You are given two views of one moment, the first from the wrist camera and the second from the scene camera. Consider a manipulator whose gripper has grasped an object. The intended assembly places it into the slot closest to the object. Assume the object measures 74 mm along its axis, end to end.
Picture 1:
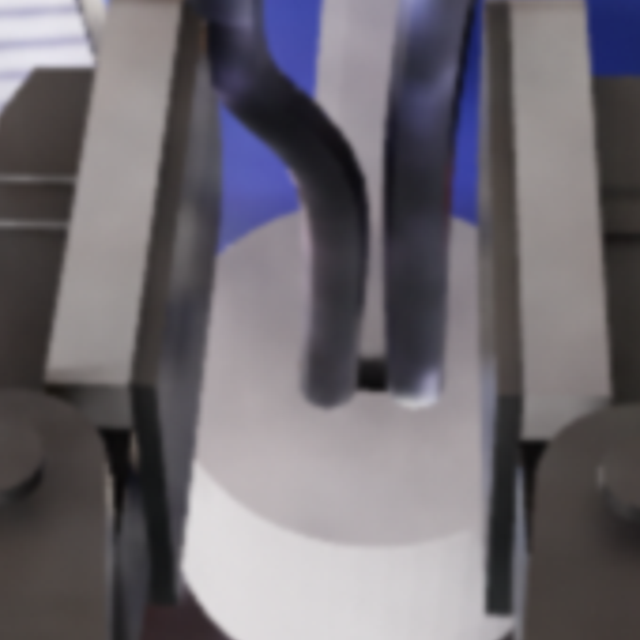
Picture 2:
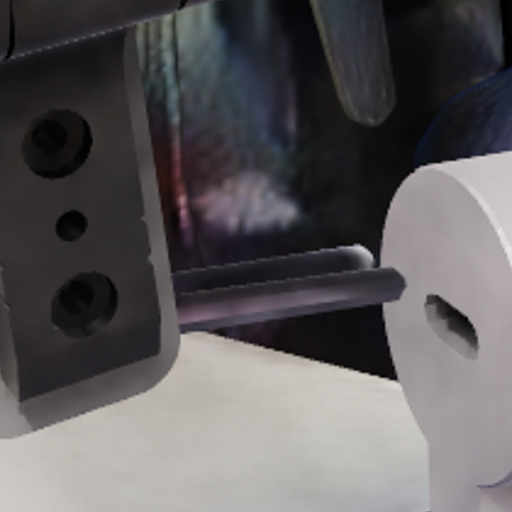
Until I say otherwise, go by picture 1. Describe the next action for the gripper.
Swing the object's tail end 2° to the far side, pivoting on its leading end. Shift the object 8.4 mm to the far side. Then push it straight in.
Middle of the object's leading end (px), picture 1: (370, 396)
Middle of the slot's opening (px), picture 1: (371, 366)
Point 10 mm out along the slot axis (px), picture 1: (375, 302)
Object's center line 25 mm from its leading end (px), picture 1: (380, 234)
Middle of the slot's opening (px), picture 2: (451, 326)
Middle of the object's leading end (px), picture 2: (386, 271)
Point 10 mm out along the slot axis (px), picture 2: (372, 342)
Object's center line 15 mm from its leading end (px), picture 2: (263, 289)
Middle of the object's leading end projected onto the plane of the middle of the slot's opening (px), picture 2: (453, 258)
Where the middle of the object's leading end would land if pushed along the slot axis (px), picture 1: (367, 448)
